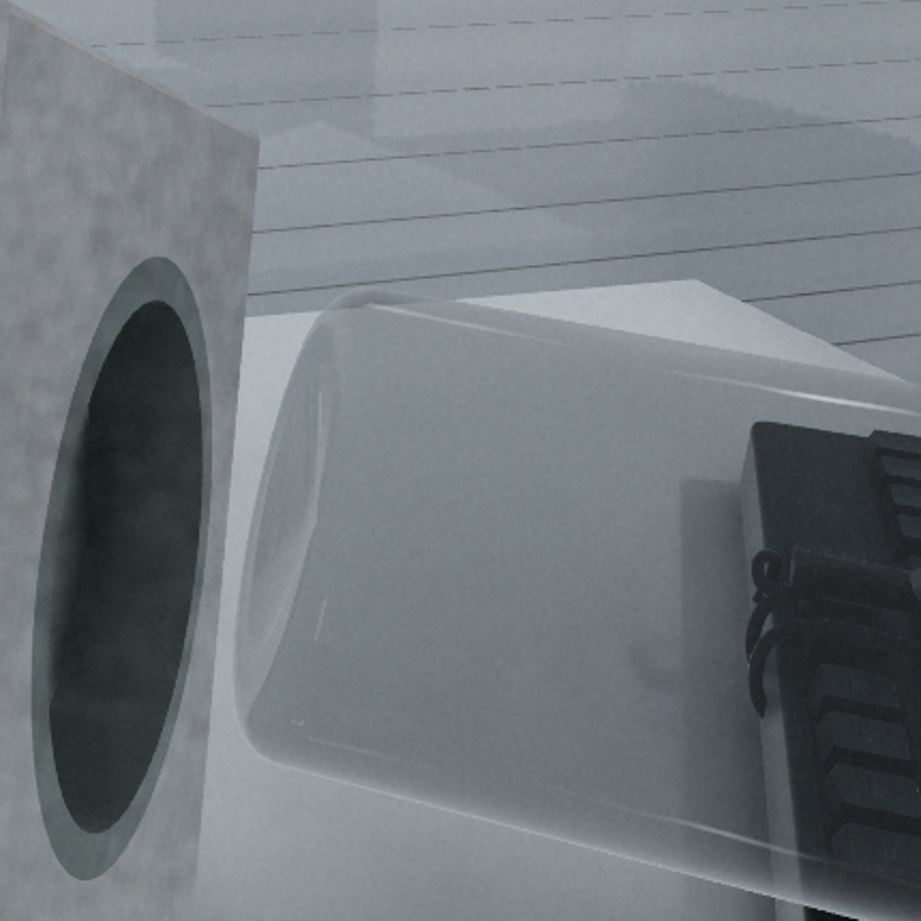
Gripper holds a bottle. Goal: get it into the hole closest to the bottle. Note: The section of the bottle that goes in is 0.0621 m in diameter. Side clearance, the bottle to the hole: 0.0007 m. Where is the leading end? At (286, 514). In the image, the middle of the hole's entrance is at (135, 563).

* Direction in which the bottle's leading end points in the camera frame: [-0.95, -0.19, 0.26]
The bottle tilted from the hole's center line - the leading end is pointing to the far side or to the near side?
Near side
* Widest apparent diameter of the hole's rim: 538 px
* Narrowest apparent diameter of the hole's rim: 140 px
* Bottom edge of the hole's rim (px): (103, 832)
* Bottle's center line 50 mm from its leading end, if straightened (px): (690, 561)
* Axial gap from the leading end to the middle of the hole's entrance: 14.0 mm
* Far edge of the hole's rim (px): (196, 566)
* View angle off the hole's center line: 75 degrees
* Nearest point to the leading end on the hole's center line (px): (248, 577)
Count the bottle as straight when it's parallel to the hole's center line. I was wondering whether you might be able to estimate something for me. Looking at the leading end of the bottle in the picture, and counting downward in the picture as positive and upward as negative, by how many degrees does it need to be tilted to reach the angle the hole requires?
+6°
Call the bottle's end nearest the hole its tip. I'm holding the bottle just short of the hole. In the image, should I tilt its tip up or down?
Down
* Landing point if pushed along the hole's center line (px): (182, 502)
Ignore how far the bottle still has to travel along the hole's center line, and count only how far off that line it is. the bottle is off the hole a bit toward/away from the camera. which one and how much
away, 19.7 mm
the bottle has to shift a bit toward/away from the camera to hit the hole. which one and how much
toward, 19.7 mm
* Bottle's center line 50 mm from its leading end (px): (684, 602)
